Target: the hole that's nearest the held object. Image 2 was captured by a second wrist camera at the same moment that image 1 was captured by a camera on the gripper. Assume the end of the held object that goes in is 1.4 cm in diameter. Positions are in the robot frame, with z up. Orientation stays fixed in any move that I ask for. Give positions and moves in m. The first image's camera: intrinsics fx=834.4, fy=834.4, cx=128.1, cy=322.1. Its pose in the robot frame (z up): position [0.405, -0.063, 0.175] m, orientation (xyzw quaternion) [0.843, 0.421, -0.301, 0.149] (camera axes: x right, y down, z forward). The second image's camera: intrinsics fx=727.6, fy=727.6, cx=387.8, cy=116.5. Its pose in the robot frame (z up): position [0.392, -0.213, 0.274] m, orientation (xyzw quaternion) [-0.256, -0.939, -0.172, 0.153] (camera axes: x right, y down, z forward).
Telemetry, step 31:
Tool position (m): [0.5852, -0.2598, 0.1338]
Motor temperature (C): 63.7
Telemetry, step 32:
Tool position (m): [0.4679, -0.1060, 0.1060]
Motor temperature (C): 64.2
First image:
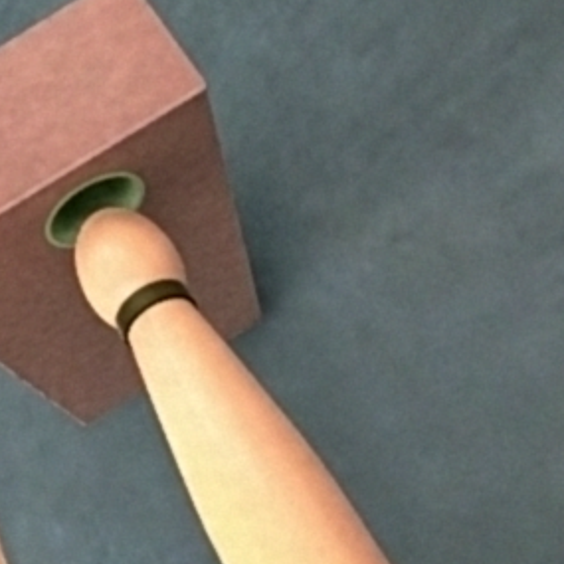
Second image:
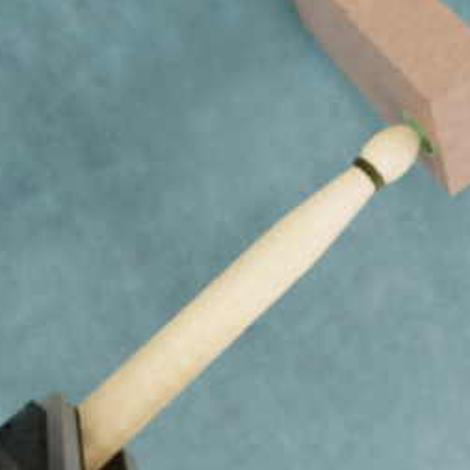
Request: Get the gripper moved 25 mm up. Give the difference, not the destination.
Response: [0.0000, 0.0000, 0.0250]
